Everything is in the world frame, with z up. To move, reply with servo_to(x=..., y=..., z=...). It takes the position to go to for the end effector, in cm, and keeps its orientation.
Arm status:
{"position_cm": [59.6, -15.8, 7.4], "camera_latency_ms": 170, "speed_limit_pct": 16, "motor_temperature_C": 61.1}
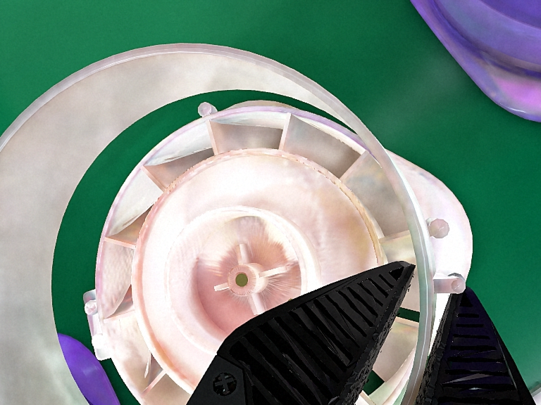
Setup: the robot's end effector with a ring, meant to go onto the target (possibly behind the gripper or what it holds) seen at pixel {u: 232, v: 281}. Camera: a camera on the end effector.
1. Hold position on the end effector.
servo_to(x=59.6, y=-15.8, z=7.4)
